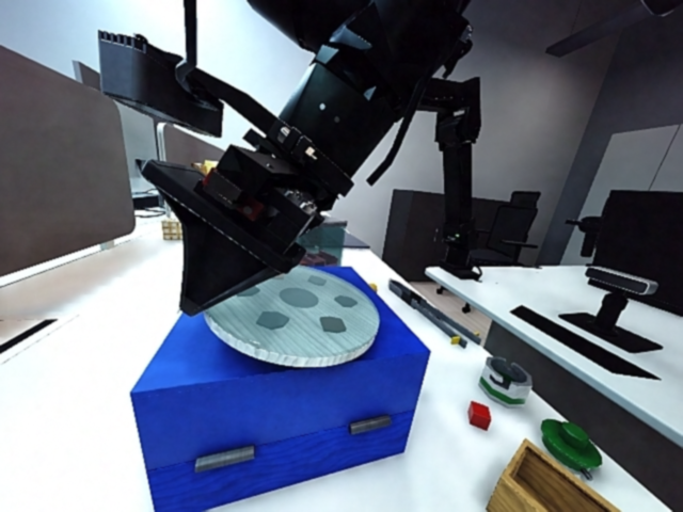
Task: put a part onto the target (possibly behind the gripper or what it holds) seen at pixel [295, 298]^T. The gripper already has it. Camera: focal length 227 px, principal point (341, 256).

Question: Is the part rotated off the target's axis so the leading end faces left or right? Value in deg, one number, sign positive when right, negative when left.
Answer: -9
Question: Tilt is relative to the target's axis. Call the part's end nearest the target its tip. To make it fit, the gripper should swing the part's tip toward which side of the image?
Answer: Right
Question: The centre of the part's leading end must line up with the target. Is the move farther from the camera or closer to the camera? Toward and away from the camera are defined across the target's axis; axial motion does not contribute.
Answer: Farther
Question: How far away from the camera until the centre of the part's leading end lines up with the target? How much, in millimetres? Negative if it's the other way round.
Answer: 33
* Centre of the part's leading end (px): (297, 304)
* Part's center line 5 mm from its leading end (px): (298, 298)
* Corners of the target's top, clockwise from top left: (211, 266), (351, 266), (432, 351), (127, 393)
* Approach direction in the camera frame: [-0.11, 0.95, 0.29]
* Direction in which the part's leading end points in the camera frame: [-0.26, 0.93, 0.26]
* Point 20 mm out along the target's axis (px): (296, 278)
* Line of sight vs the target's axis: 62°
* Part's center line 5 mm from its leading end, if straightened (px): (297, 298)
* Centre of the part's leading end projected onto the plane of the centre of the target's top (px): (296, 318)
